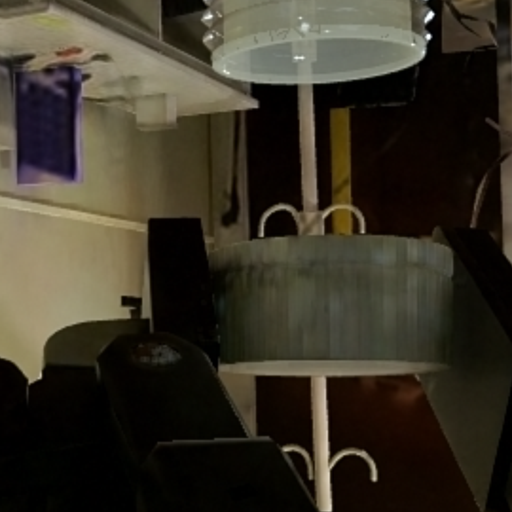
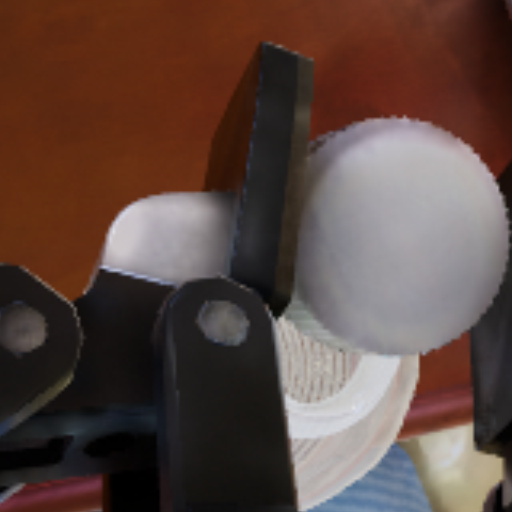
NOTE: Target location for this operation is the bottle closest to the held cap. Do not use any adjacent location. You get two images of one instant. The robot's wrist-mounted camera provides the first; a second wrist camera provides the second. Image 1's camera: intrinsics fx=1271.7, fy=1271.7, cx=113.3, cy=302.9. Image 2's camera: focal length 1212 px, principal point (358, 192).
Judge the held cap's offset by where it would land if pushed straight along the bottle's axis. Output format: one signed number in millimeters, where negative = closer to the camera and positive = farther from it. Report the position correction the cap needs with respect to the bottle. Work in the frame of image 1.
-10.6
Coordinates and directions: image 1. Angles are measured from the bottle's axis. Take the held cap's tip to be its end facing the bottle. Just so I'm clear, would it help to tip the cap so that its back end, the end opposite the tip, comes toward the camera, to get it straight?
No
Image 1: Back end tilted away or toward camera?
toward
